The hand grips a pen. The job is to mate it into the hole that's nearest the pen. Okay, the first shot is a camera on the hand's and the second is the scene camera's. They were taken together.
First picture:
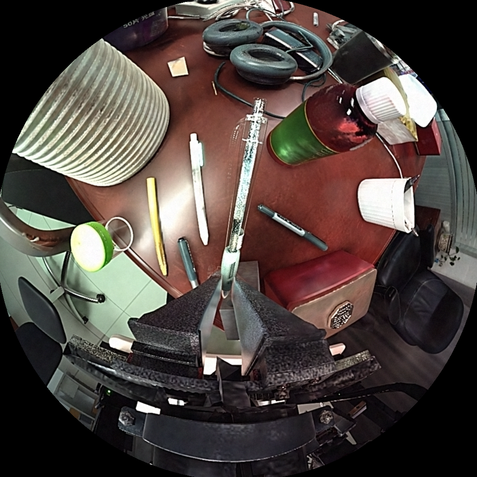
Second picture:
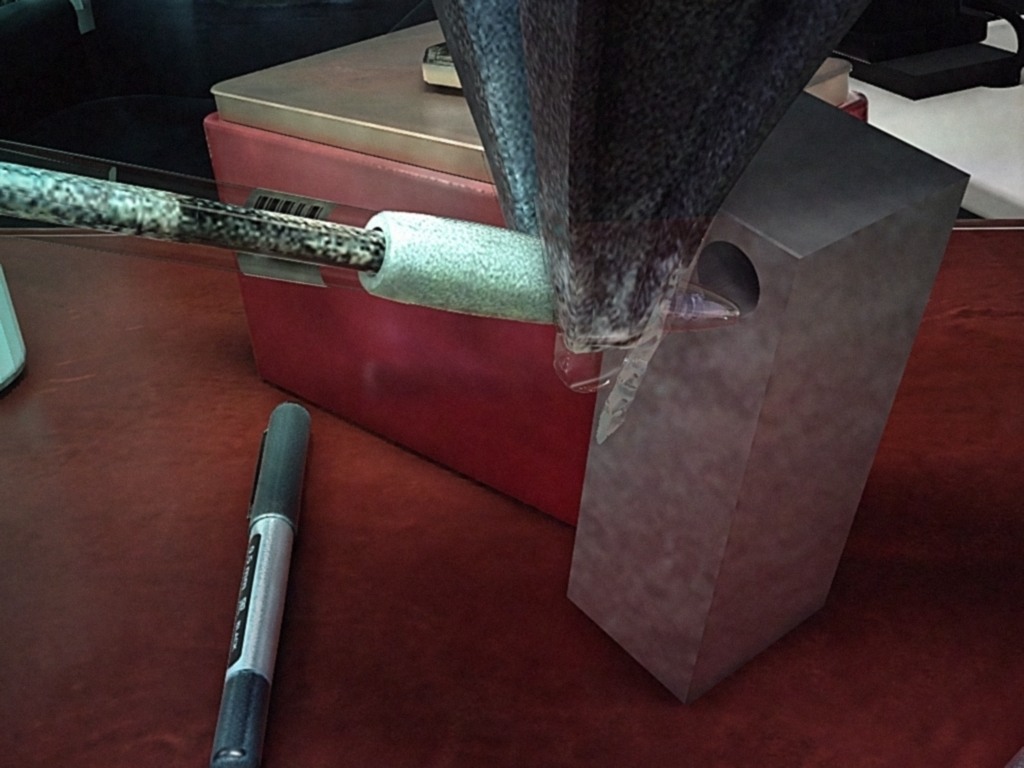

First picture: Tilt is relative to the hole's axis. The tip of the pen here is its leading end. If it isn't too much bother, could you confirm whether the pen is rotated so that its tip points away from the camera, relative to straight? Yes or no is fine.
Yes
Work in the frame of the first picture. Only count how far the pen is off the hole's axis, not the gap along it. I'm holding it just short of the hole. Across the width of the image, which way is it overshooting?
To the left.
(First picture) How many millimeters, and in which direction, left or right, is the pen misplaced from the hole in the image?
7 mm, left
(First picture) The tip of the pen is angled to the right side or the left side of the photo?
It is angled to the left side.
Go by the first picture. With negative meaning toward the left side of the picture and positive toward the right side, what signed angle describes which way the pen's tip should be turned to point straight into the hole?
+12°
